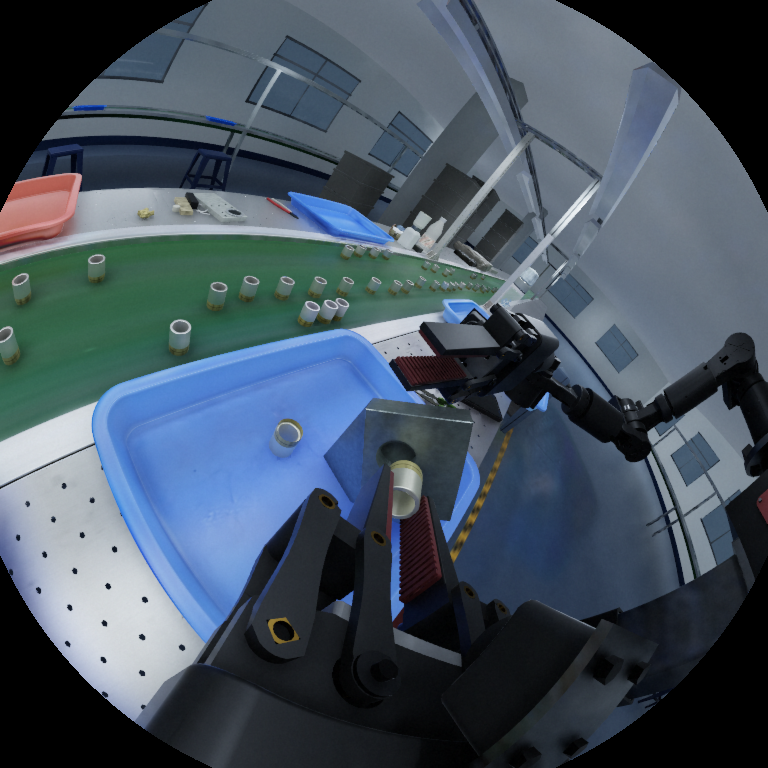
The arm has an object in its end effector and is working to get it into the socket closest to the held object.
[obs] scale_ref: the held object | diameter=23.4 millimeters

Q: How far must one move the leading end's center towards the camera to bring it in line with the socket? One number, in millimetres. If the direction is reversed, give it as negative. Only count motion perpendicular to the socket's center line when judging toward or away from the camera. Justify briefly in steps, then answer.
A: Leading end at [404, 475], socket at [396, 458]
Gap along the axis ≈ 15.9 mm
Pushed straight in, it lands at [406, 463]
Its miss has a component of 2.7 px farther from the camera
Scale that way ≈ 1.26 px/mm
Offset = 2.7 / 1.26 = 2.1 mm
=> 2.1
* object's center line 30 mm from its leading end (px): [398, 503]
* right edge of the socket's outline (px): [416, 463]
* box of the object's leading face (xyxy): [386, 459, 422, 490]
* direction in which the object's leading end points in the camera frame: [0.17, -0.24, 0.96]
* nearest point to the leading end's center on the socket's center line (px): [392, 470]
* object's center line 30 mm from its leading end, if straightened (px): [399, 503]
